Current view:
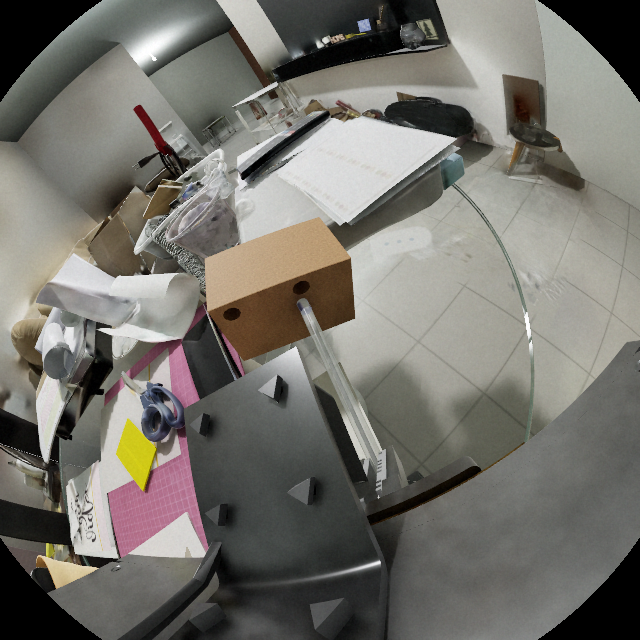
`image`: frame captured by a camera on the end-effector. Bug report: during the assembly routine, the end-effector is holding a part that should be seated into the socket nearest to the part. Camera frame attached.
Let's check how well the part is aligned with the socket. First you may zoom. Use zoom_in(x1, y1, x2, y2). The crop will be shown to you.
zoom_in(250, 260, 350, 360)
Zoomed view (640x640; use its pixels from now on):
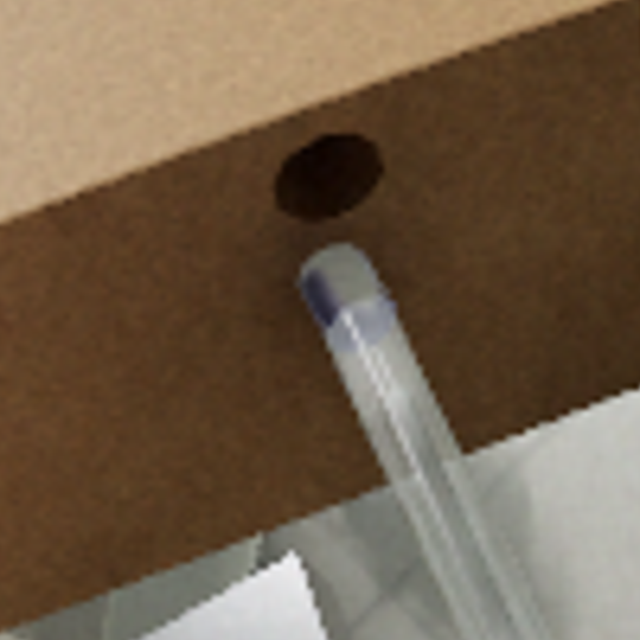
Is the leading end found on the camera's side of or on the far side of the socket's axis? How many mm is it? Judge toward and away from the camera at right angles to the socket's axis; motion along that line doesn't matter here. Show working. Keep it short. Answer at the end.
Leading end at (331, 270), socket at (328, 177)
Gap along the axis ≈ 3.7 mm
Pushed straight in, it lands at (321, 248)
Its miss has a component of 61.5 px away from the camera
Scale that way ≈ 6.55 px/mm
Offset = 61.5 / 6.55 = 9.4 mm
So: far side, 9.4 mm
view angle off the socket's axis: 44 degrees
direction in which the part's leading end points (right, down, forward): [-0.35, -0.71, 0.61]
